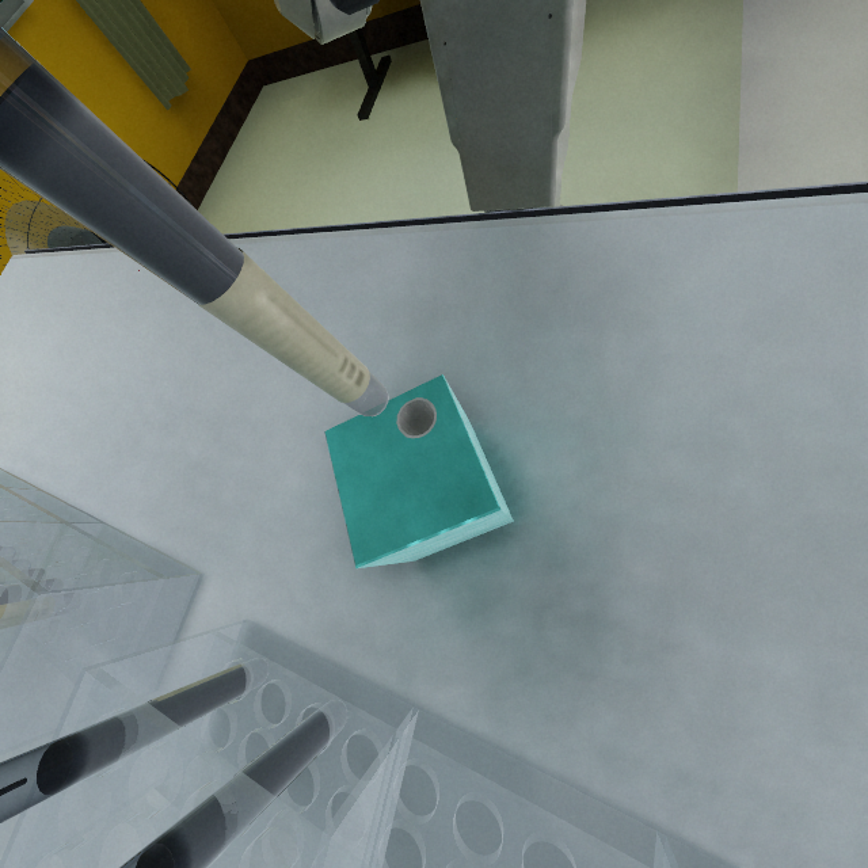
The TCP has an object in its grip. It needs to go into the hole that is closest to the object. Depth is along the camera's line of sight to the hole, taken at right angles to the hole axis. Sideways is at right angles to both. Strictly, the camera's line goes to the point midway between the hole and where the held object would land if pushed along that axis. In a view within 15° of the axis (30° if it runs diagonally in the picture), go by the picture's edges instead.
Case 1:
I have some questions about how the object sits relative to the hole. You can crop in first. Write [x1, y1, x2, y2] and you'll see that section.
[270, 270, 490, 490]
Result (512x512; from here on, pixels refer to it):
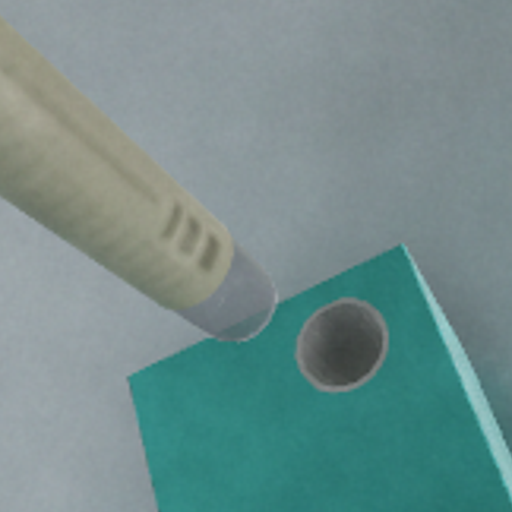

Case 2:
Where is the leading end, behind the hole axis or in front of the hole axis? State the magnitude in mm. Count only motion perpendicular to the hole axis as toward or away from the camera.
behind, 5 mm

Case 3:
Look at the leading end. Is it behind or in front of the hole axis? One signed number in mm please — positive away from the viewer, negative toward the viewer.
5

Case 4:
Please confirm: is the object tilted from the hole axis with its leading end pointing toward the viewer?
yes

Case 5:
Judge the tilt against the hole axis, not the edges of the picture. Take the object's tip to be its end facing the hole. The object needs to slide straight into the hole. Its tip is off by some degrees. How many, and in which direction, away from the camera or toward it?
5 degrees, toward the camera.

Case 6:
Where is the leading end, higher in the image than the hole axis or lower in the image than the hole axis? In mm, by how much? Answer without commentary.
lower, 5 mm

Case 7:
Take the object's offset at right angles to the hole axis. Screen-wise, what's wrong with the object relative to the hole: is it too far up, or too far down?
It's too far down on the screen.

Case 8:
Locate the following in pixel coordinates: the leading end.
(246, 309)

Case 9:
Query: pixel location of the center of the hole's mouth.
(340, 344)

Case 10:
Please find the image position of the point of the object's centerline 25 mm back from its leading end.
(88, 182)

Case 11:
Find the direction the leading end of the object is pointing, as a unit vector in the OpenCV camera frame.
[0.36, 0.33, 0.87]

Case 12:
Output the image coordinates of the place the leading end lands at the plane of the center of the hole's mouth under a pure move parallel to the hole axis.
(289, 346)
